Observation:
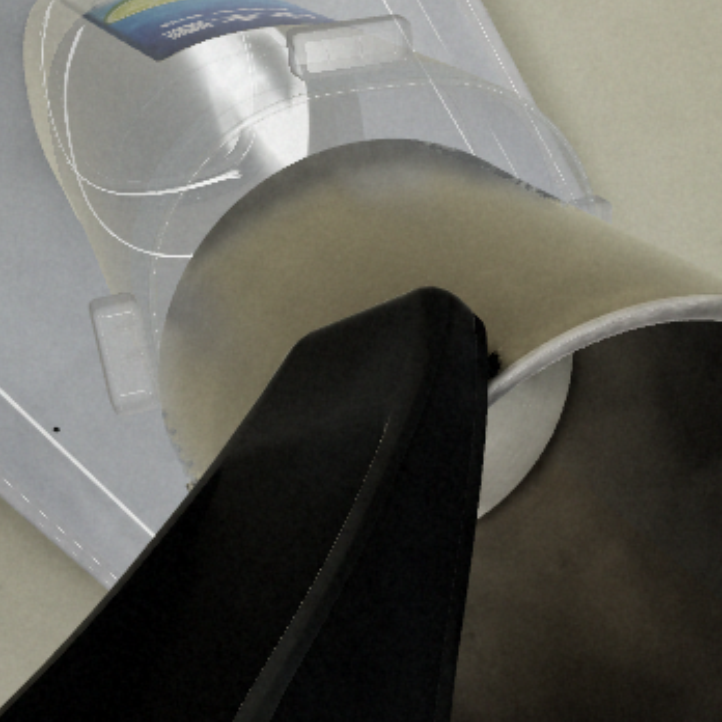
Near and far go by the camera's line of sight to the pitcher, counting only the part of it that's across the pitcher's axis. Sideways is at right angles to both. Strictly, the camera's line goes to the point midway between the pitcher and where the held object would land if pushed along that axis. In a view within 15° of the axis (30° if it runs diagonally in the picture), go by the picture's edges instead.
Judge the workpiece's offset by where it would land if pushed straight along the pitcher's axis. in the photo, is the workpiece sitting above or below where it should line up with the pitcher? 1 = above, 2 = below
2

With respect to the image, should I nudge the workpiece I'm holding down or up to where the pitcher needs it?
up

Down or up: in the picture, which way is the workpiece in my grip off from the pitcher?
down

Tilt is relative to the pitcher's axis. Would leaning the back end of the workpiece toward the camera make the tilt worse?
Yes

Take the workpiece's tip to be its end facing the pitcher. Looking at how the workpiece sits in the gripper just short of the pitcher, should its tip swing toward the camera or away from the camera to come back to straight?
Its tip should swing 4° toward the camera.

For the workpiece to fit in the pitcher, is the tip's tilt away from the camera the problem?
Yes
